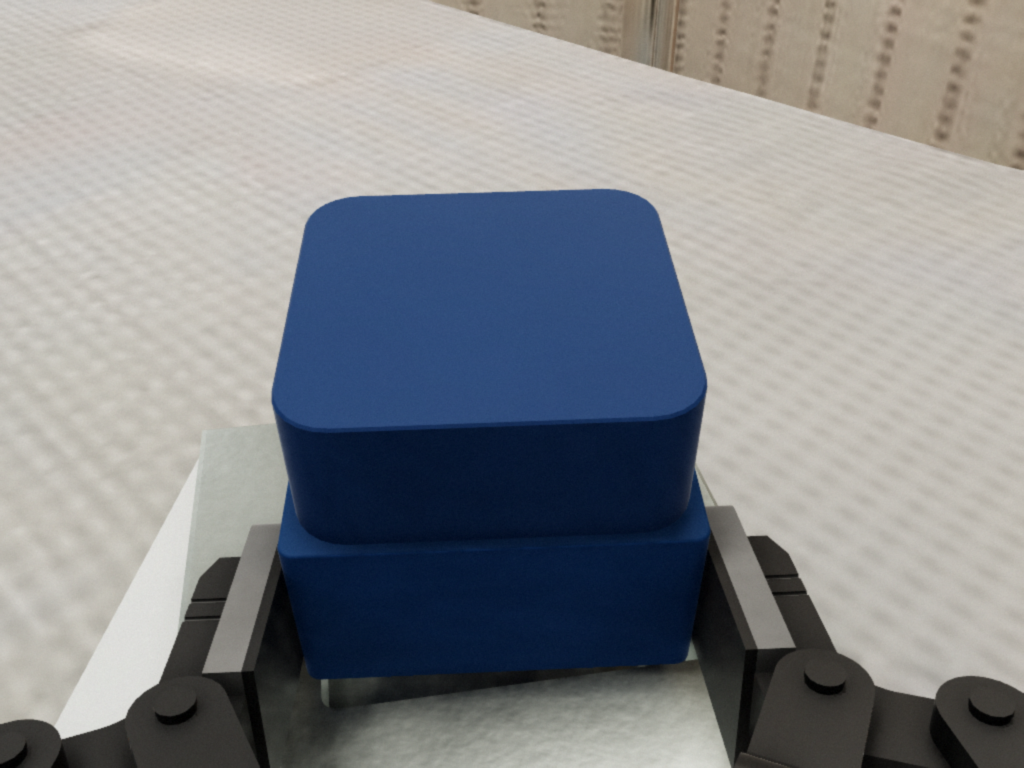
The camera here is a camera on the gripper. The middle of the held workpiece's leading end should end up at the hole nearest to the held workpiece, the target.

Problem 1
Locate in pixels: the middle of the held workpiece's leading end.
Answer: (492, 525)
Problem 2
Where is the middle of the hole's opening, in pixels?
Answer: (494, 543)
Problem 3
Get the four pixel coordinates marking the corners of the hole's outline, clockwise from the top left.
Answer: (314, 453), (618, 422), (720, 655), (321, 711)
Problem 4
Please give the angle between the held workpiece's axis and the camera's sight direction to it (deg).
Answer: 41
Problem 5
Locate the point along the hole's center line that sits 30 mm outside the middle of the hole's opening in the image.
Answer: (494, 419)
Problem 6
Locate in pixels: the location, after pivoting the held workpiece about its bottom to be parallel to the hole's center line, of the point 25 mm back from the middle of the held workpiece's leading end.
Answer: (492, 418)
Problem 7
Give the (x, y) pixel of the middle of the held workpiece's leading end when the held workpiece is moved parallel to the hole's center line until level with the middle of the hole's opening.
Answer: (493, 553)
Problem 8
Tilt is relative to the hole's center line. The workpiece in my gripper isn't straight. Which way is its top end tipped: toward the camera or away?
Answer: Toward the camera.
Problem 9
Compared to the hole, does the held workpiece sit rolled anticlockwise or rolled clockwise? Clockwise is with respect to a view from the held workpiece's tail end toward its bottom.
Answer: clockwise
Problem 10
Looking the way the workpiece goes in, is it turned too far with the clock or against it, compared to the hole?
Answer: With it
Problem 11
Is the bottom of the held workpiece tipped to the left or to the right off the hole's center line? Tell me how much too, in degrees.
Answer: 1° right
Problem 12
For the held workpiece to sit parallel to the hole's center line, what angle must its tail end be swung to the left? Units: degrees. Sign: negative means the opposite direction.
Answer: -1
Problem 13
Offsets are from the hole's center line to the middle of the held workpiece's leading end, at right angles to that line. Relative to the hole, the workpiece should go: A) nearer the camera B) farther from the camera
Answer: B
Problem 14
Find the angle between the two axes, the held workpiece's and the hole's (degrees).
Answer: 6
